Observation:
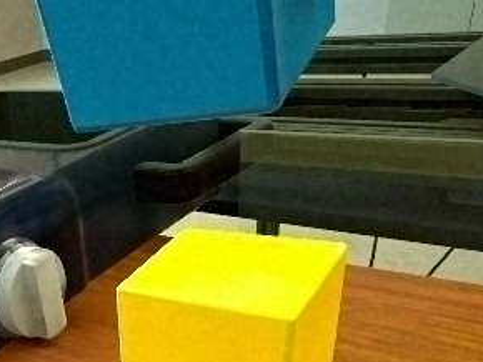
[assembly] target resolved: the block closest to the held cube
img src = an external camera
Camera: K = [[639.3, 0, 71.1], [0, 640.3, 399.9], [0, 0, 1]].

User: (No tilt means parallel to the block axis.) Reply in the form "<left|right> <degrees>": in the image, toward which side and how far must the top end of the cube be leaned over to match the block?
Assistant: right 9
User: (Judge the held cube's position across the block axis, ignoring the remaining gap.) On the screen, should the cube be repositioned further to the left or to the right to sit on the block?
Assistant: It should be repositioned further to the right.
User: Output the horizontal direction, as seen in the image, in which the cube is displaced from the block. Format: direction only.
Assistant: left
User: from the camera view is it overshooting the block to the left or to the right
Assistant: to the left
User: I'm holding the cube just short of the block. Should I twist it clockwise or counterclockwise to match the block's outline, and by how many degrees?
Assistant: Clockwise, 2 degrees.
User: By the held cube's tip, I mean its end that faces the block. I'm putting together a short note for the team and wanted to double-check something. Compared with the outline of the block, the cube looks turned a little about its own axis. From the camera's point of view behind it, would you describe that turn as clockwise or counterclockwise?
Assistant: Counterclockwise
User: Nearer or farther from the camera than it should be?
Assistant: nearer
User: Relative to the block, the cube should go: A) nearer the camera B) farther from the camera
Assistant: B
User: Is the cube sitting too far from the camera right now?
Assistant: No
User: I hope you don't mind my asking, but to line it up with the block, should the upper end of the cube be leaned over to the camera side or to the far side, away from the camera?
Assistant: Far side
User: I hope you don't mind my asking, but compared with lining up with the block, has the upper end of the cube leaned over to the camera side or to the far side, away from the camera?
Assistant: Camera side
